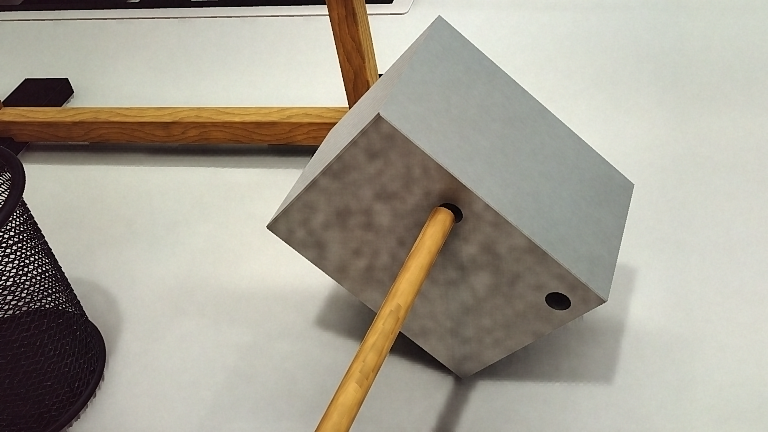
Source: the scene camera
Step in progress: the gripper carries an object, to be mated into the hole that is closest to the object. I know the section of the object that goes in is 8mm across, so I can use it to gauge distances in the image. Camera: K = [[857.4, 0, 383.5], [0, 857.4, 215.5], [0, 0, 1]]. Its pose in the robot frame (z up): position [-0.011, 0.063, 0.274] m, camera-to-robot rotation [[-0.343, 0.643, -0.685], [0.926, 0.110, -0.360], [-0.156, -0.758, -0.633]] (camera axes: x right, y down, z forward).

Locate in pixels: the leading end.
(444, 213)

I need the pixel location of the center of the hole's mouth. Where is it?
(449, 213)

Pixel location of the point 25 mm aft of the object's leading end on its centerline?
(416, 268)

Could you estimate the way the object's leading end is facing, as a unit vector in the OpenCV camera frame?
[0.40, -0.68, 0.62]

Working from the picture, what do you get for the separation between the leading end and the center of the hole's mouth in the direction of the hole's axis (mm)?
1.7

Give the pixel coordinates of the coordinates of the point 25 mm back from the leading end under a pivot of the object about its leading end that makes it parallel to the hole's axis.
(420, 265)

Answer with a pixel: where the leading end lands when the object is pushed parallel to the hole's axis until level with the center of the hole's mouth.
(446, 210)

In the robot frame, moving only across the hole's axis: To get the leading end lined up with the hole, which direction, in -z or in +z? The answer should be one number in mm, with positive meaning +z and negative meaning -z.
-1.3

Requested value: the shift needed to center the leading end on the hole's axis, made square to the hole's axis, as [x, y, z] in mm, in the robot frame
[0.0, 1.1, -1.3]

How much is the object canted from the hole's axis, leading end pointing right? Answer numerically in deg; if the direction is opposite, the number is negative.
2

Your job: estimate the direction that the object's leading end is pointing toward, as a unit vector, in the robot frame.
[-1.00, 0.07, 0.06]

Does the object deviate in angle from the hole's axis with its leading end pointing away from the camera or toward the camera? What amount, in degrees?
5° toward

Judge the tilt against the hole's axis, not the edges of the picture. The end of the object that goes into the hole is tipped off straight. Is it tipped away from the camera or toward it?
toward
